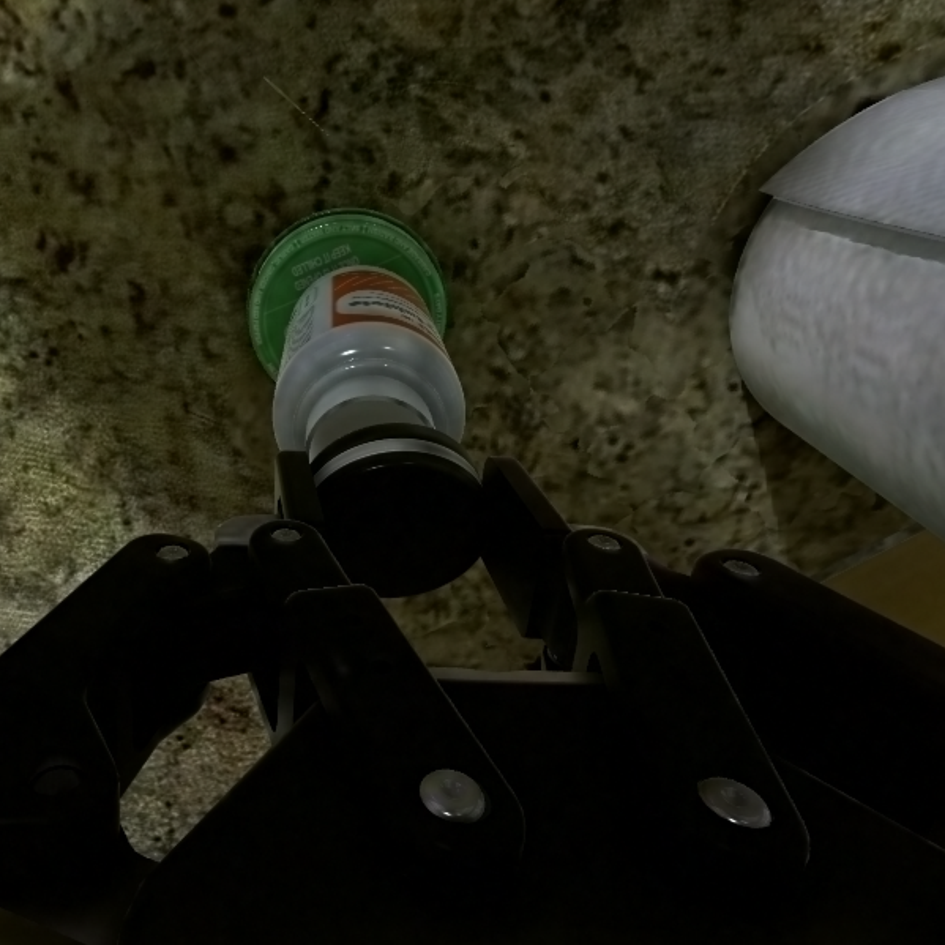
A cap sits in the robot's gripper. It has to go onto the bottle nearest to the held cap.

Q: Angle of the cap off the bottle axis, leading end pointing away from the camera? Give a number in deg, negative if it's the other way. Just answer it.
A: -13.7
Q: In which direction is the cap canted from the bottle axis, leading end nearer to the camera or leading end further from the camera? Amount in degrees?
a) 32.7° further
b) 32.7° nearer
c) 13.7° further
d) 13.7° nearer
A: d
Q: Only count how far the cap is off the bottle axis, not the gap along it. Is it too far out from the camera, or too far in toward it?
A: Too far out from the camera, 4.9 mm.
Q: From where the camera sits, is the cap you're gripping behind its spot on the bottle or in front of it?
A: Behind
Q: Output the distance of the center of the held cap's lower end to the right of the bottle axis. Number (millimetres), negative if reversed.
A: 2.7
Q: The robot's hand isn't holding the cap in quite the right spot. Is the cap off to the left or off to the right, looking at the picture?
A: It's off to the right.
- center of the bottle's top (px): (371, 458)
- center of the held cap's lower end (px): (388, 492)
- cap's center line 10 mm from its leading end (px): (394, 523)
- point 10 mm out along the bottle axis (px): (374, 478)
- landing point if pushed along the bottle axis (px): (385, 476)
